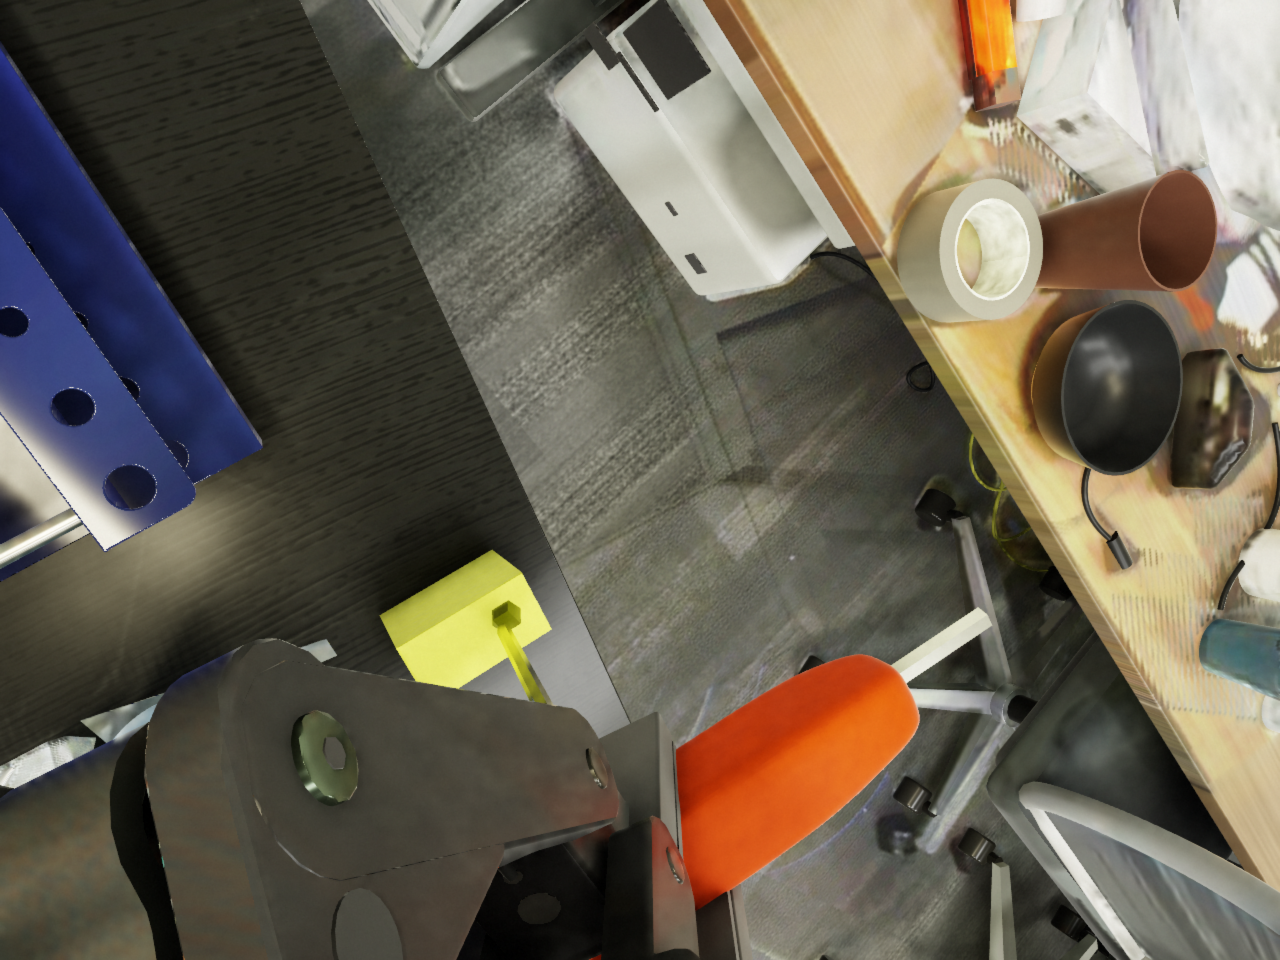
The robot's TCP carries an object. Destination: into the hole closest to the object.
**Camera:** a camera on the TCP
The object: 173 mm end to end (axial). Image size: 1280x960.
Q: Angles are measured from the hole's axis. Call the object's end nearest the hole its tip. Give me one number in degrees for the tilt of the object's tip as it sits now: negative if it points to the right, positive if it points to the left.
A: -6°
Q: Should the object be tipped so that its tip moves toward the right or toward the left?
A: Its tip should move toward the left.
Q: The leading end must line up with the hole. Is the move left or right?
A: Right
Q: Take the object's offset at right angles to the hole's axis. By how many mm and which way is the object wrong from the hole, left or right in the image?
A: 1.5 mm left
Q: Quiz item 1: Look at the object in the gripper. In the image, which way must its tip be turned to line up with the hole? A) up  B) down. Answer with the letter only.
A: A
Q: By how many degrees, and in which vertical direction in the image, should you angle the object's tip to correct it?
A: 5° up
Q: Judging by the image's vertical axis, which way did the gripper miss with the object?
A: Down
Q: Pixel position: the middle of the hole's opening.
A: (506, 616)
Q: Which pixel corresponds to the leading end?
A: (503, 629)
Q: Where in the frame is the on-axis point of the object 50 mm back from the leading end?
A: (531, 664)
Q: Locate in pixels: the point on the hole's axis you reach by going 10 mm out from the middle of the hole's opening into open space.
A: (514, 625)
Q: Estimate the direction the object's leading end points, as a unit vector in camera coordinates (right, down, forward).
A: [-0.31, -0.03, 0.95]
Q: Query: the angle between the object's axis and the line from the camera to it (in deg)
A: 14 degrees
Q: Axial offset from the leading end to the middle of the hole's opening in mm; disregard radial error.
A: 0.8 mm
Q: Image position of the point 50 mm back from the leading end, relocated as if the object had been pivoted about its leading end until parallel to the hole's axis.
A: (549, 679)
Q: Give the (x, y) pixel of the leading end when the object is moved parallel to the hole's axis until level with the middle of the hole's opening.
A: (502, 628)
